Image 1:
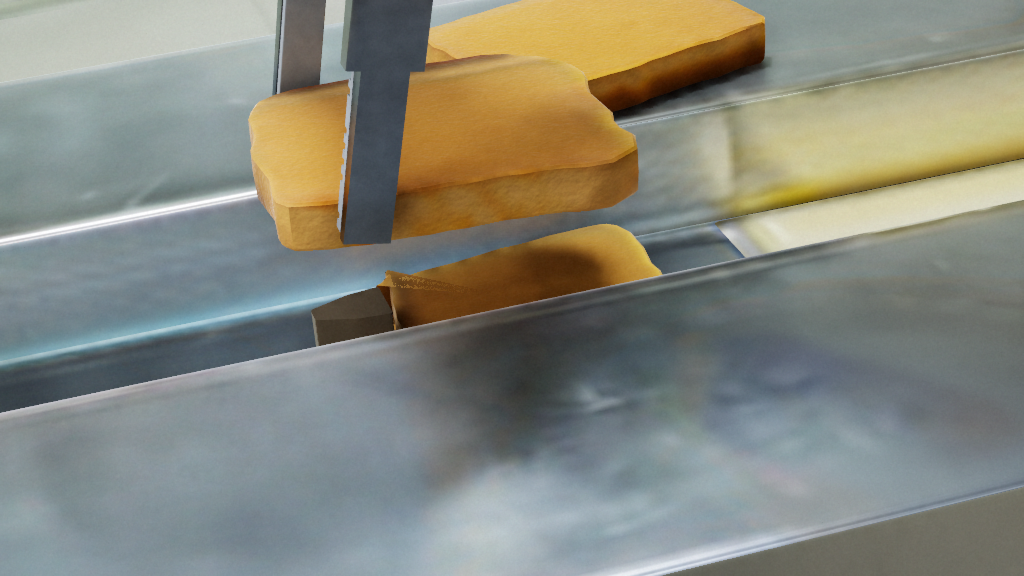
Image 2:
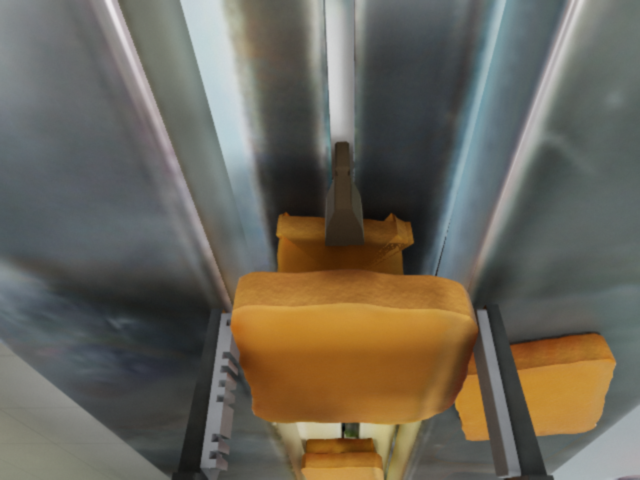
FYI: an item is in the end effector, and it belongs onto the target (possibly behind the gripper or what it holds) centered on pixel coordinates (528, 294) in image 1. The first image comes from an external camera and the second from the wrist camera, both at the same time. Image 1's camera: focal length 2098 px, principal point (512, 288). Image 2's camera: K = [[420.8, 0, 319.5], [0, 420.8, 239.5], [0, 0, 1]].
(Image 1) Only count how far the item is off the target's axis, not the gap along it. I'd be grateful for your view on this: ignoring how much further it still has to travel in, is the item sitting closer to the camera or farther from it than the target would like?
closer

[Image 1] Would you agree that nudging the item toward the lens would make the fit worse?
Yes

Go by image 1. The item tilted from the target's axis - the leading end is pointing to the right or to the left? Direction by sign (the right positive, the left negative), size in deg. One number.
-1

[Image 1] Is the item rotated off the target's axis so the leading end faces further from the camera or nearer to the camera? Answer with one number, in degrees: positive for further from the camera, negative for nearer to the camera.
0
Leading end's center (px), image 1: (433, 168)
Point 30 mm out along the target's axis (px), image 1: (520, 195)
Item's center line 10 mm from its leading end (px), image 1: (431, 133)
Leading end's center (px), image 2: (352, 344)
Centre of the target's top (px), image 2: (342, 290)
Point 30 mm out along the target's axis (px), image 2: (343, 346)
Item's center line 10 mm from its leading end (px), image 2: (352, 370)
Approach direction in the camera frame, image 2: [0.02, -0.73, 0.68]
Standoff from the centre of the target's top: 41.3 mm
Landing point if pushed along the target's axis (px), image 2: (349, 260)
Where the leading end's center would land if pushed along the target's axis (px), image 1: (447, 305)

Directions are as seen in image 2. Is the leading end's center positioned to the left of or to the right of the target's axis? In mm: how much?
3.3 mm right

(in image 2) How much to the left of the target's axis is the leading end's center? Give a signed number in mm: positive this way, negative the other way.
-3.3
